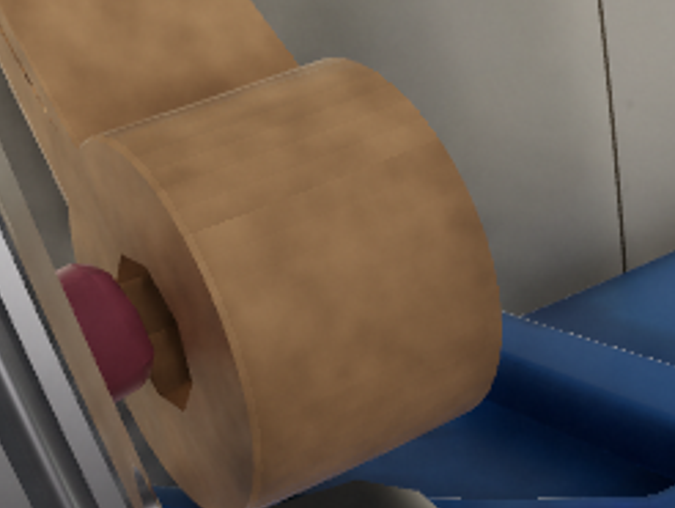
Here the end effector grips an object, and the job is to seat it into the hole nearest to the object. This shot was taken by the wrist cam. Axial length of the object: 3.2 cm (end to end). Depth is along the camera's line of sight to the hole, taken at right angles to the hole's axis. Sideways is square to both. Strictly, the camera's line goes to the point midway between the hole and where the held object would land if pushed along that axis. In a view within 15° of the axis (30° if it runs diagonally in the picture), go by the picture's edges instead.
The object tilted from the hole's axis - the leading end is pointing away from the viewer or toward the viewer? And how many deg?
0 degrees
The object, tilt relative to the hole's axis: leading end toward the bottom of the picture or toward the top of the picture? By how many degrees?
Up, 9 degrees
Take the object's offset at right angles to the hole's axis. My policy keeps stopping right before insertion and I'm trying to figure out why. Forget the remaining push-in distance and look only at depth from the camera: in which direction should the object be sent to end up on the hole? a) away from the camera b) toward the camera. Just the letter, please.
a
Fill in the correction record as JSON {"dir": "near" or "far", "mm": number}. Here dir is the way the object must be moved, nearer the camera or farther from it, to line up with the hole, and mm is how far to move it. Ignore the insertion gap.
{"dir": "far", "mm": 1}
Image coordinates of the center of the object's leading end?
[121, 316]
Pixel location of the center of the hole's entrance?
[152, 332]
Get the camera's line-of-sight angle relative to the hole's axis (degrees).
73 degrees
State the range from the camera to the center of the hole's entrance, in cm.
14.2 cm
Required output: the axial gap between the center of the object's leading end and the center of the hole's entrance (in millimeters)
3 mm
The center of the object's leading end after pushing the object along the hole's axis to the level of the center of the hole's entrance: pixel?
[147, 307]
